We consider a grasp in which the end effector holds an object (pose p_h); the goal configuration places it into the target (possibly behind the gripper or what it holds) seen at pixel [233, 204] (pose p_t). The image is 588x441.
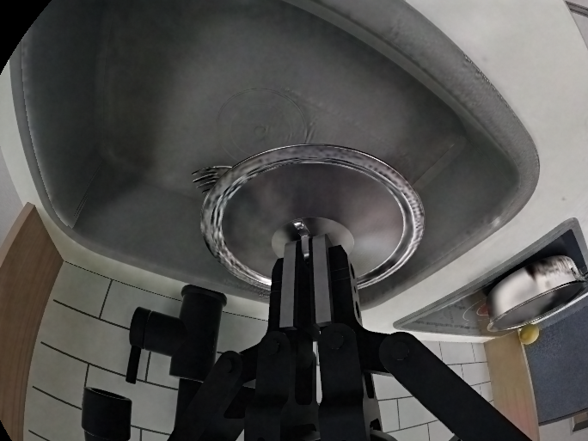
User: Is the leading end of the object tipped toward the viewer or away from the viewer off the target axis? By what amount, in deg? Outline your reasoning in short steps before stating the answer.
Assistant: If it were straight, the object would be seen about 52° from end-on
It's seen about 51° from end-on
Its rear end leans 52 - 51 = 1° toward the viewer, so its leading end points away from the viewer
Answer: 1 degree away
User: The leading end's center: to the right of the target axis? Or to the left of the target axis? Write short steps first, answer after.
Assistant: Leading end at (313, 238), target at (233, 204)
Gap along the axis ≈ 3.3 mm
Pushed straight in, it lands at (313, 233)
Its miss has a component of 83.5 px to the right
Scale that way ≈ 2.36 px/mm
Offset = 83.5 / 2.36 = 35.4 mm
Answer: Right
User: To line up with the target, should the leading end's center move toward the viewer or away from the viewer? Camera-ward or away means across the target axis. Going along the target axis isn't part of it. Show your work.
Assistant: Leading end at (313, 238), target at (233, 204)
Gap along the axis ≈ 3.3 mm
Pushed straight in, it lands at (313, 233)
Its miss has a component of 17.6 px away from the viewer
Scale that way ≈ 1.57 px/mm
Offset = 17.6 / 1.57 = 11.2 mm
Answer: Toward
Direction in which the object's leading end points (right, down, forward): [-0.04, -0.79, 0.61]
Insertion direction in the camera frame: [-0.03, -0.81, 0.58]
